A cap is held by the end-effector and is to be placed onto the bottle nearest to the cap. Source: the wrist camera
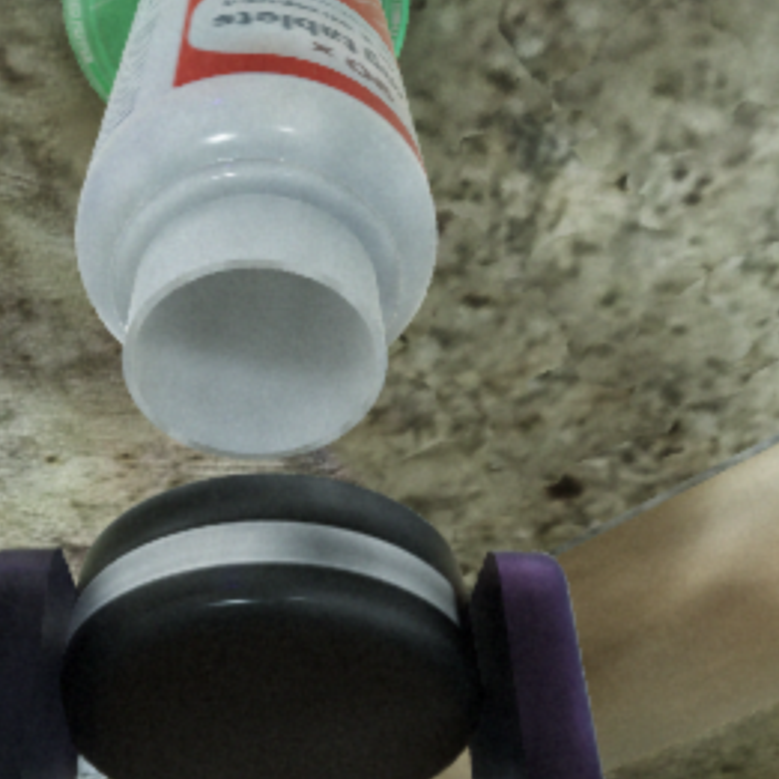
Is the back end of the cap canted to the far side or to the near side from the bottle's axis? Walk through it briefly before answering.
Leading end at (271, 595)
10 mm back along its center line: (270, 686)
If it were straight, that would be at (271, 683)
The difference has a component of 2.6 px to the far side
At about 5.92 px/mm, that's 2.6 / 5.92 = 0.4 mm
Its back end leans asin(0.4 / 10) = 2° that way, so its leading end points to the near side
Final answer: far side
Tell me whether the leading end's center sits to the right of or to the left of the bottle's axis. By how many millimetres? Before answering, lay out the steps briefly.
Leading end at (271, 595), bottle at (254, 367)
Gap along the axis ≈ 24.7 mm
Pushed straight on, it lands at (270, 427)
Its miss has a component of 15.5 px right
Scale that way ≈ 8.18 px/mm
Offset = 15.5 / 8.18 = 1.9 mm
Final answer: 1.9 mm right
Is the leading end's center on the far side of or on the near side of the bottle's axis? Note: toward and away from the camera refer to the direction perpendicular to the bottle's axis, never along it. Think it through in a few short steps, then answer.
Leading end at (271, 595), bottle at (254, 367)
Gap along the axis ≈ 24.7 mm
Pushed straight on, it lands at (270, 427)
Its miss has a component of 59.5 px to the far side
Scale that way ≈ 6.04 px/mm
Offset = 59.5 / 6.04 = 9.9 mm
Final answer: far side
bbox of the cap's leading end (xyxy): [79, 469, 463, 694]
